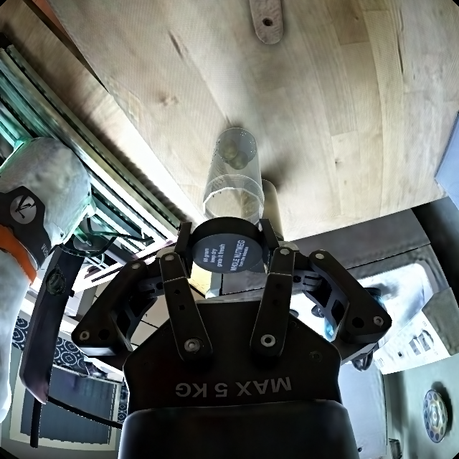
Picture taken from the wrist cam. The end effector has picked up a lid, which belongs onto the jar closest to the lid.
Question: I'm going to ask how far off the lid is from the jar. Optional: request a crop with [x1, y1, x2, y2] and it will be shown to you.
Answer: [170, 160, 300, 290]
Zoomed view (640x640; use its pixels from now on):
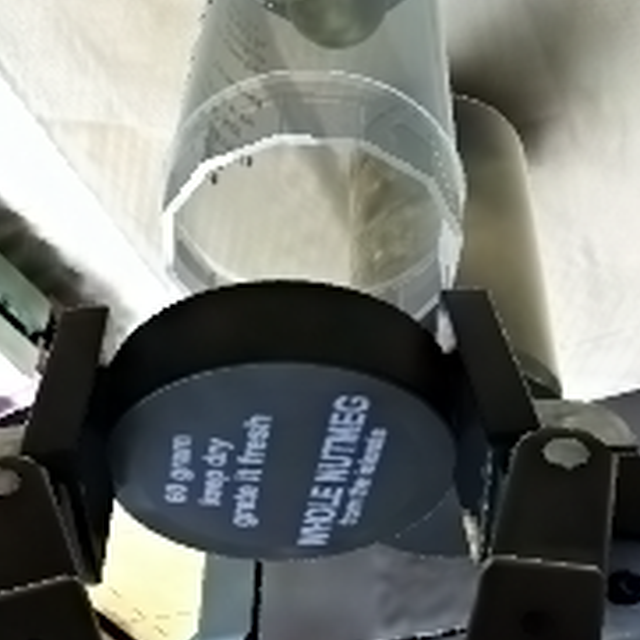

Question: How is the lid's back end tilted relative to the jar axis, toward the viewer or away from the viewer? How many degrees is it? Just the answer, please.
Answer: 1° away
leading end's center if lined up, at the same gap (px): (308, 338)

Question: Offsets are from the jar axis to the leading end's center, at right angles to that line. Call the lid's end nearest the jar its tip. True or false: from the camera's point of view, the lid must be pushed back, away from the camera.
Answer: False

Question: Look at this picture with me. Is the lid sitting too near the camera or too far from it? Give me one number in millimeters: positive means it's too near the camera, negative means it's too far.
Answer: -13.5 mm
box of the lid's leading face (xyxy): [106, 278, 452, 491]
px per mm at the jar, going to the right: 6.9
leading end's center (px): (280, 398)
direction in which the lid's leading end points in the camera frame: [-0.03, -0.76, 0.65]
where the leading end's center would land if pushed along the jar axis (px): (284, 315)
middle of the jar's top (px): (311, 253)
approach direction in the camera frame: [0.04, -0.75, 0.66]
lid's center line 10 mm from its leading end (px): (281, 455)

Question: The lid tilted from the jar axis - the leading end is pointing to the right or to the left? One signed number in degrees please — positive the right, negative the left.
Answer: -4

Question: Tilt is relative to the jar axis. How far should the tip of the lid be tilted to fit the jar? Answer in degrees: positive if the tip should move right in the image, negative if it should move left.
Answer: +4°
